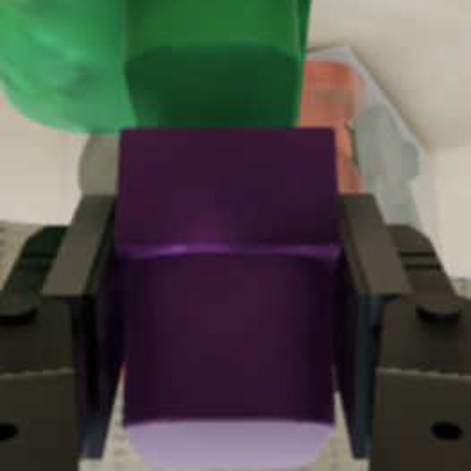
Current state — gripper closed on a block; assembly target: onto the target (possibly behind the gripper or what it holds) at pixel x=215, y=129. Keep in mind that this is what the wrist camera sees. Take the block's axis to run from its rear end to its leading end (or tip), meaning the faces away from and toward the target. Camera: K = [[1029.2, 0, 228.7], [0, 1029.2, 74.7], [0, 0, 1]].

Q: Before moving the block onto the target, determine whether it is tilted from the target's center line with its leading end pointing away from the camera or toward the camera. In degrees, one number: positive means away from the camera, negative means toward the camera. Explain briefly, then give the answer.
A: If it were straight, the block would be seen about 69° from end-on
It's seen about 71° from end-on
Its rear end leans 71 - 69 = 2° away from the camera, so its leading end points toward the camera
Answer: -2
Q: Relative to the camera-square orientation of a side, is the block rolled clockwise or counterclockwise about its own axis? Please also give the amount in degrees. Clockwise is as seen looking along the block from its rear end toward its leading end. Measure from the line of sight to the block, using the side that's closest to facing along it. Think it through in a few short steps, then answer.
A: Across its leading end, its midline runs from (136, 202) to (318, 201)
Square to the camera, that would run from (136, 202) to (318, 201)
So it's rolled about 0°
Answer: 0°
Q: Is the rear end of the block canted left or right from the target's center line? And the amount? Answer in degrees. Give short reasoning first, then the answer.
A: Leading end at (227, 202)
30 mm back along its center line: (228, 386)
If it were straight, that would be at (231, 385)
The difference has a component of 2.7 px left
At about 6.49 px/mm, that's 2.7 / 6.49 = 0.4 mm
Its rear end leans asin(0.4 / 30) = 1° that way, so its leading end points right
Answer: left, 1°
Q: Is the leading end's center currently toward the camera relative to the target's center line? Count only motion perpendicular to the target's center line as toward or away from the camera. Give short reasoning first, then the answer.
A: Leading end at (227, 202), target at (215, 129)
Gap along the axis ≈ 12.1 mm
Pushed straight on, it lands at (226, 136)
Its miss has a component of 7.2 px away from the camera
Scale that way ≈ 2.44 px/mm
Offset = 7.2 / 2.44 = 3.0 mm
Answer: no
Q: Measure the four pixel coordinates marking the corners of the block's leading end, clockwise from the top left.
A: (118, 126), (336, 125), (306, 255), (149, 256)
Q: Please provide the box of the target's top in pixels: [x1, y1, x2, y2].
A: [122, 44, 300, 192]
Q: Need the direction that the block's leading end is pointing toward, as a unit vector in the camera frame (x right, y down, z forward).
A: [-0.01, -0.89, 0.45]
